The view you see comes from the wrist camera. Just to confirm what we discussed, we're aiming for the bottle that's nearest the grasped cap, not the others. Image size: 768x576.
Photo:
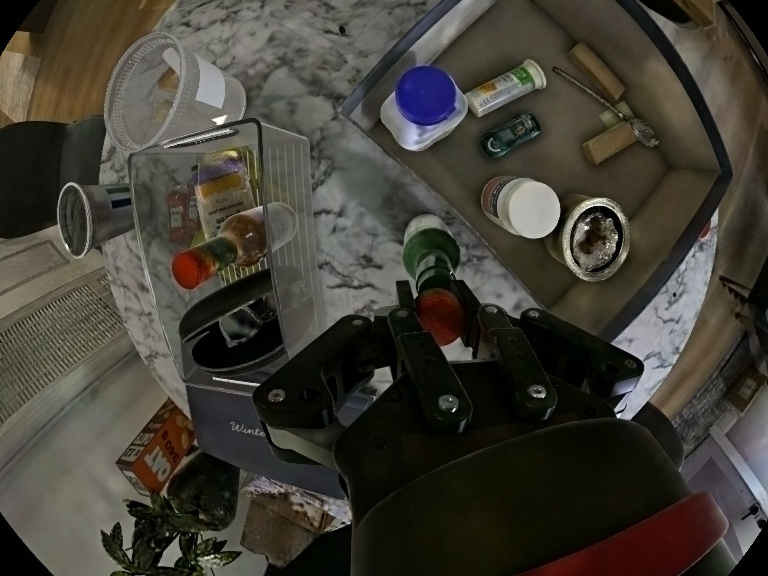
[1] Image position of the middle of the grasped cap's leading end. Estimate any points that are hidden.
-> (434, 310)
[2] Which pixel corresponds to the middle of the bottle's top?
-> (437, 293)
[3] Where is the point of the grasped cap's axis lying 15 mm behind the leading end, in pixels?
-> (440, 325)
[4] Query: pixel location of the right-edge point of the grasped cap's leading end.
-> (458, 305)
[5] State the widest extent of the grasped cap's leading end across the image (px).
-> 50 px
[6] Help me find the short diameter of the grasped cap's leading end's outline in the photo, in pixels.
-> 43 px
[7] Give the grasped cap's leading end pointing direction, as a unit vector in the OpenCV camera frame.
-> [-0.05, -0.39, 0.92]
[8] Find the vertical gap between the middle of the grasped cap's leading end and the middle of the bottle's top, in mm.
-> 20.3 mm
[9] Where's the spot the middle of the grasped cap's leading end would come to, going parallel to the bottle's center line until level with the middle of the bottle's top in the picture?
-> (432, 295)
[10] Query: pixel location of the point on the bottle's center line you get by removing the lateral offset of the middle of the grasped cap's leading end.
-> (440, 308)
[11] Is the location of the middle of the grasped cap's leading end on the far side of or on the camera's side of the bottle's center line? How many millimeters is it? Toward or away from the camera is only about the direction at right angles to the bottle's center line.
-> far side, 0.9 mm
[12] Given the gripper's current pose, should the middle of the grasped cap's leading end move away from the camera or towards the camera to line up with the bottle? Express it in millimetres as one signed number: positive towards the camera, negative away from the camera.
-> 0.9
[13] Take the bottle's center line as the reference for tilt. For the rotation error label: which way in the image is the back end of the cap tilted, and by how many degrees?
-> Right, 8°
